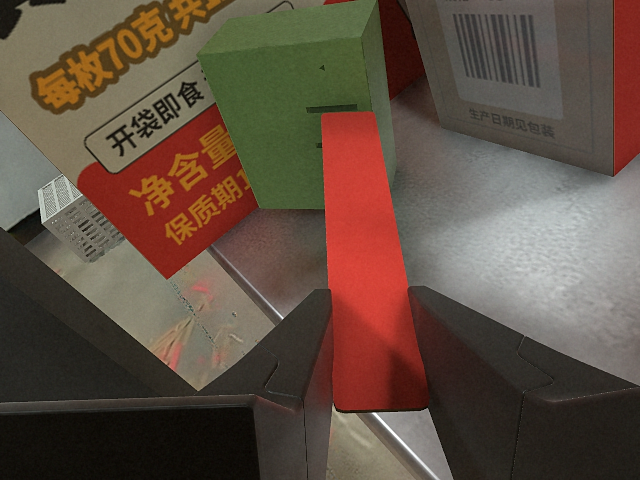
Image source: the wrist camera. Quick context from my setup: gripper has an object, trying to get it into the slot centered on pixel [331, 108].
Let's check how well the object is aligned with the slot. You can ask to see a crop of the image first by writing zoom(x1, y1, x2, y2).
zoom(260, 70, 480, 290)
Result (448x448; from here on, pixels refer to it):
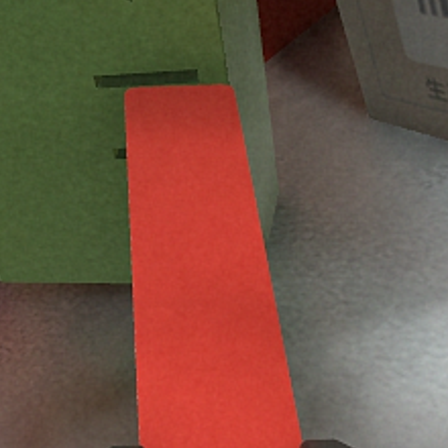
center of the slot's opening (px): (145, 79)
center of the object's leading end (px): (178, 90)
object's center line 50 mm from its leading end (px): (201, 288)
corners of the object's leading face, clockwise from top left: (125, 87), (232, 84), (231, 92), (125, 95)
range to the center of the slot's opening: 17.6 cm
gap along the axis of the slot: 7.7 mm
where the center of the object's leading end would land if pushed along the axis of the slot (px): (187, 66)

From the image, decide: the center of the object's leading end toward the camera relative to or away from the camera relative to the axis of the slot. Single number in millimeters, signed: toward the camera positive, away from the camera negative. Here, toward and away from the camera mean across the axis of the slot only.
+5.8

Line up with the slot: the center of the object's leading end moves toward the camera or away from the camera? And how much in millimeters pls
away, 5.8 mm

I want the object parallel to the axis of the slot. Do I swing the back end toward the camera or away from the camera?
away

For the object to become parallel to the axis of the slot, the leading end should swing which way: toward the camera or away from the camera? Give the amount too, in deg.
toward, 6.0°

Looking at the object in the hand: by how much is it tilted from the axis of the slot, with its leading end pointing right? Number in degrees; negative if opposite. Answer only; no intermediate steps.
-14.2

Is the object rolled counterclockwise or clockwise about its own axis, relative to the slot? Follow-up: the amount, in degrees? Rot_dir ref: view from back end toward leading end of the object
clockwise, 10.9°

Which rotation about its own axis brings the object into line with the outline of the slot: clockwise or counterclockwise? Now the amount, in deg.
counterclockwise, 10.9°
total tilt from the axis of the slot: 15.4°
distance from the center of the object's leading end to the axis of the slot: 8.5 mm
